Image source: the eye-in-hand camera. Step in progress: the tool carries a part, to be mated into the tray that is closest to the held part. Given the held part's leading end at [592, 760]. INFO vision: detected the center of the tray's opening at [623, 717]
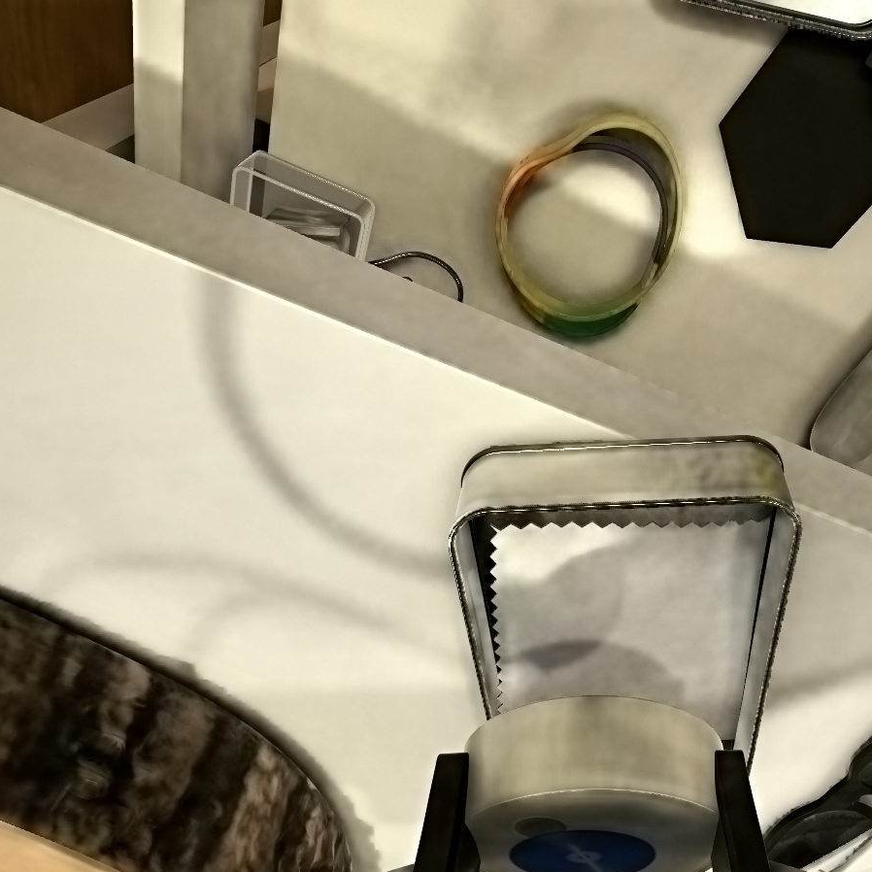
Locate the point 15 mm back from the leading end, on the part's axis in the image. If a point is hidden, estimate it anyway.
[593, 827]
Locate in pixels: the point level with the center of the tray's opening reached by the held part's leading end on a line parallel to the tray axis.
[591, 635]
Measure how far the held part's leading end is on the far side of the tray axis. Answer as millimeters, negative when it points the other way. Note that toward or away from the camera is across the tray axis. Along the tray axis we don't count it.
-34.7
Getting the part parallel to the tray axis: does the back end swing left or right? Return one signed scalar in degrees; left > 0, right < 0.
+1
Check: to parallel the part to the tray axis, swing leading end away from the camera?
Yes
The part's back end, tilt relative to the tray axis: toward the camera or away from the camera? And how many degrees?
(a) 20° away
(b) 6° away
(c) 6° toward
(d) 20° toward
b
